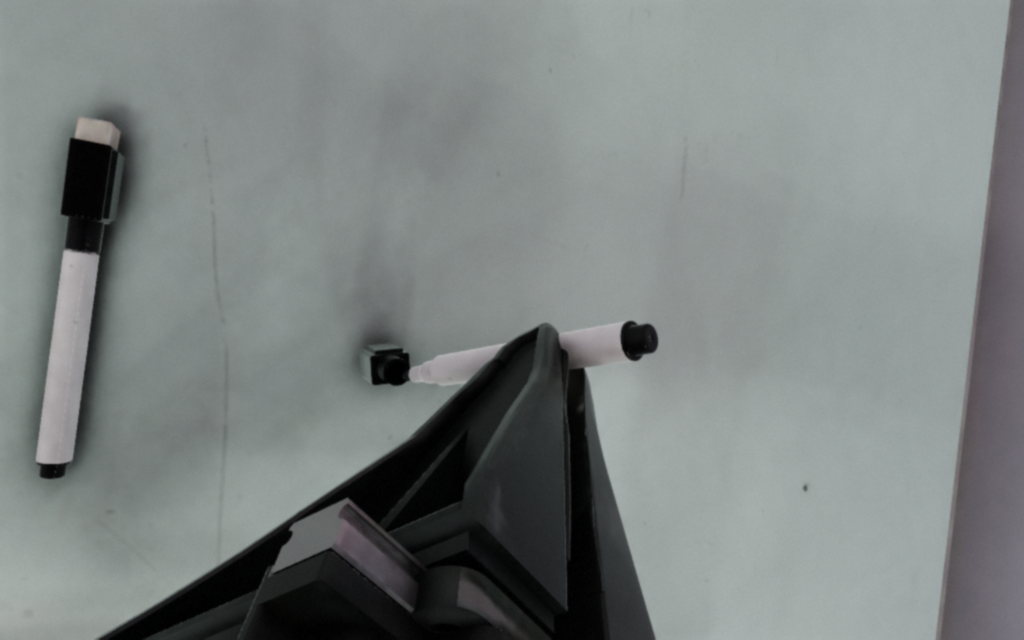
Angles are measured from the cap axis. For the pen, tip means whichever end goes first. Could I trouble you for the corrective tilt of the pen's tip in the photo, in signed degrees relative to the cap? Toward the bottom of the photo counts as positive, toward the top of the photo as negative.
-11°
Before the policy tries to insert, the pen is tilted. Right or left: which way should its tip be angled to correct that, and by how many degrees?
Right, 25 degrees
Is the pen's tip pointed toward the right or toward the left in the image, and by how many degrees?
Toward the left, 25°
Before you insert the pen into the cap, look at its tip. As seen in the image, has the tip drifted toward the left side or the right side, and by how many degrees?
The left side, 25 degrees
